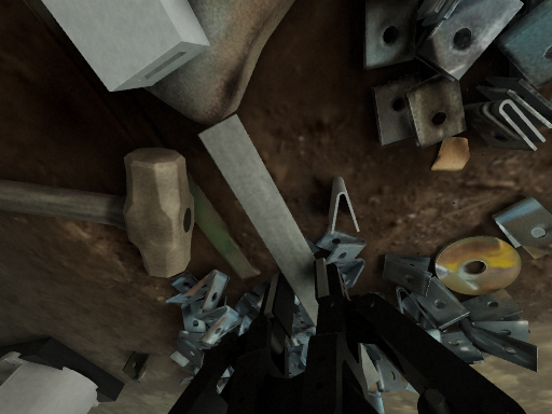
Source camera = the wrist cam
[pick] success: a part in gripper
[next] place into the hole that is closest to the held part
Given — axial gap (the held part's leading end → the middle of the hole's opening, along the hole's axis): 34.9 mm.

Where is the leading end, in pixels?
[216, 124]

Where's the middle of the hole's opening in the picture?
[161, 67]

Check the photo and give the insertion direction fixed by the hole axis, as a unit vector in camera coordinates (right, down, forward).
[-0.43, -0.79, -0.44]

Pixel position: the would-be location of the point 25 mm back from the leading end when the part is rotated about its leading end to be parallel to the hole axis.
[239, 163]

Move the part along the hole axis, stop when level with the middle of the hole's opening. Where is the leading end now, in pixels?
[178, 57]

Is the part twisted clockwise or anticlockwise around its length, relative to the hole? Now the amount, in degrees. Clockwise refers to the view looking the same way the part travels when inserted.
clockwise, 27°

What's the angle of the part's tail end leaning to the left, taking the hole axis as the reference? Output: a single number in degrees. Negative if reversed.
0

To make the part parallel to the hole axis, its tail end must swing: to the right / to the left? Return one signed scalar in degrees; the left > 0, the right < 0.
0

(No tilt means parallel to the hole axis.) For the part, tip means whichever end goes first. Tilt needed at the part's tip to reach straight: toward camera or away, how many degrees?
Toward, 10°

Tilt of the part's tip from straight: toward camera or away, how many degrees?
Away, 10°

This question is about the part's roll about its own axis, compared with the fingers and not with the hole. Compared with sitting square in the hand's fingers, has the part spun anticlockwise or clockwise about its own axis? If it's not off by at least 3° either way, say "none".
clockwise

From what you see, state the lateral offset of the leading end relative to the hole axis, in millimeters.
9.7 mm
